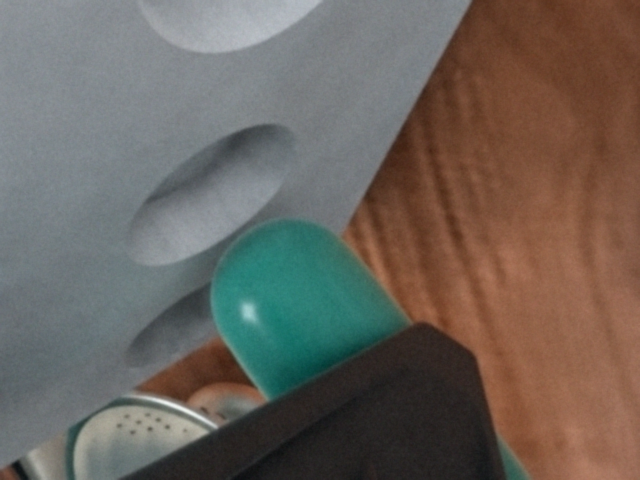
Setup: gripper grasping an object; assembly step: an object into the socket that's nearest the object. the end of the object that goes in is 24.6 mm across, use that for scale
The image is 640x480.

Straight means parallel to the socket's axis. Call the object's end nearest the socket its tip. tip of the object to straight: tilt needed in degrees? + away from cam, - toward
+15°
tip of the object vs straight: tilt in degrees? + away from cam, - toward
-15°
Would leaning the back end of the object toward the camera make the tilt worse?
No
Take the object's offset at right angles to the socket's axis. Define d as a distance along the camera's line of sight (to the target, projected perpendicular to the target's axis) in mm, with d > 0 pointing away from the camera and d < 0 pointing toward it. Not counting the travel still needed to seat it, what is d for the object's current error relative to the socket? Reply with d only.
10.2
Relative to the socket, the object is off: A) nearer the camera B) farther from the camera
B
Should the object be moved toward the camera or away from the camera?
toward the camera
